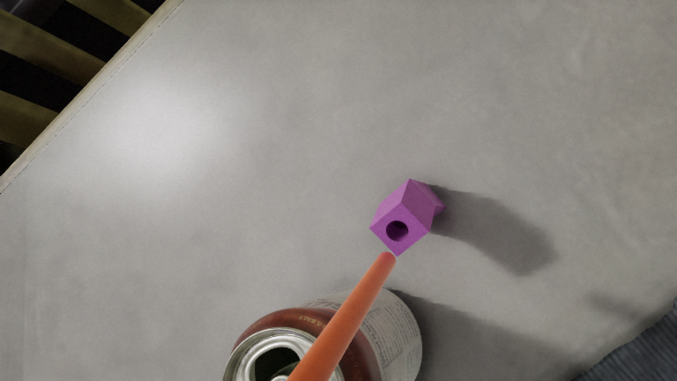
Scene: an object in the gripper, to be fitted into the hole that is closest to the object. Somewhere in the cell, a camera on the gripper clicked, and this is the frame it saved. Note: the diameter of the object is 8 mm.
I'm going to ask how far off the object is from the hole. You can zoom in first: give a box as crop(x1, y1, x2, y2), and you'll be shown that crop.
crop(340, 210, 450, 320)
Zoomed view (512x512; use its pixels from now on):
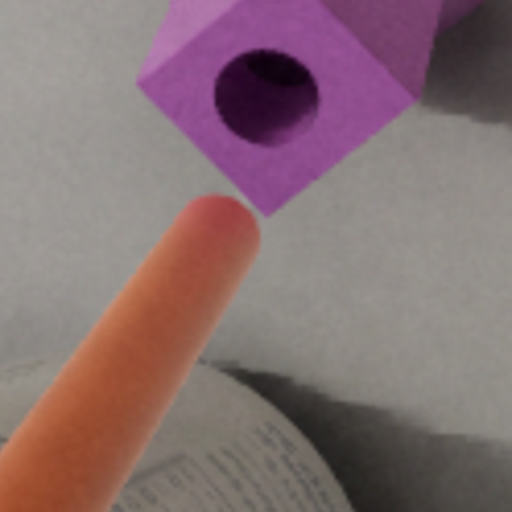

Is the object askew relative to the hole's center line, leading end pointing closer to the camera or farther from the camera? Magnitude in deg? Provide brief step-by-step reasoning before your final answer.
If it were straight, the object would be seen about 28° from end-on
It's seen about 15° from end-on
Its rear end leans 28 - 15 = 13° closer to the camera, so its leading end points farther from the camera
Final answer: farther, 13°

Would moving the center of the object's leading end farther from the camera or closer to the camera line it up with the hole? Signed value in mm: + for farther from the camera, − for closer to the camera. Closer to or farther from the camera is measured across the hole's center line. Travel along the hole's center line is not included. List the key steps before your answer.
Leading end at x=217, y=236, hole at x=266, y=98
Gap along the axis ≈ 31.2 mm
Pushed straight in, it lands at x=265, y=95
Its miss has a component of 1.7 px closer to the camera
Scale that way ≈ 9.0 px/mm
Offset = 1.7 / 9.0 = 0.2 mm
Final answer: 0.2

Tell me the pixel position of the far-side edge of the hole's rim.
x=251, y=143

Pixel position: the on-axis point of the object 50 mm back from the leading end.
x=120, y=382

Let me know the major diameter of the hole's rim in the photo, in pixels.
107 px

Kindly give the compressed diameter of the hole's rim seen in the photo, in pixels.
95 px

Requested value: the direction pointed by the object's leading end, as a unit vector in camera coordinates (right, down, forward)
[0.22, -0.11, 0.97]

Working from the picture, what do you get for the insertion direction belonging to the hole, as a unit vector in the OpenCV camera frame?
[0.22, -0.35, 0.91]
